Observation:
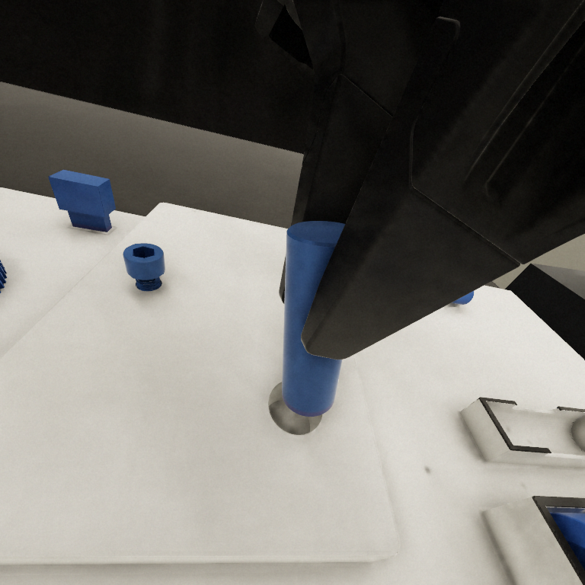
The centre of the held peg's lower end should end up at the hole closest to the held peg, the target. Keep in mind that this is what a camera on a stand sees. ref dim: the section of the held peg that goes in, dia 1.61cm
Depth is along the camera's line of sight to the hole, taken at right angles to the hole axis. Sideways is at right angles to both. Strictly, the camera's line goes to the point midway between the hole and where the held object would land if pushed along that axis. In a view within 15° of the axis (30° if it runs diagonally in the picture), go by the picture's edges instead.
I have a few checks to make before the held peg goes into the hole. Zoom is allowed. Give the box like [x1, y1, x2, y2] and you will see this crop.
[200, 210, 470, 480]
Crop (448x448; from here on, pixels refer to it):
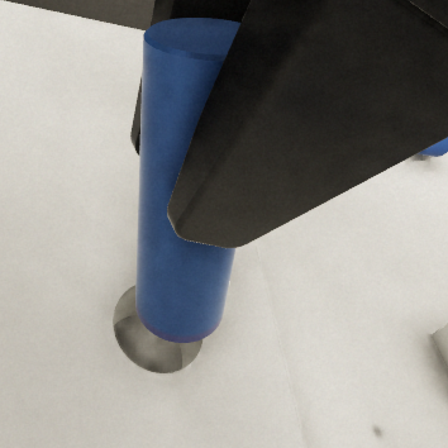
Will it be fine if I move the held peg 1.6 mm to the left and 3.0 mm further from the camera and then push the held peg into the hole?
Not yet. That move goes the wrong way. Tilt the held peg's tail end 14 degrees to the right and 3 degrees nearer to the camera, pivoting on its lower end. Move the held peg 1.6 mm to the left and 3.0 mm nearer to the camera. Then push it straight in.
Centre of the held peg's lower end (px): (179, 303)
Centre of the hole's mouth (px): (159, 323)
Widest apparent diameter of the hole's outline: 95 px
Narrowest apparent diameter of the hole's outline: 84 px
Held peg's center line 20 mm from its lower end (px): (188, 220)
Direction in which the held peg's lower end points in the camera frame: [-0.04, 0.86, 0.51]
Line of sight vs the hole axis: 30 degrees
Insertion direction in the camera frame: [-0.23, 0.75, 0.62]
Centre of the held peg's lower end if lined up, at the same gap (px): (164, 312)
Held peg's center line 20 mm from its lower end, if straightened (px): (214, 238)
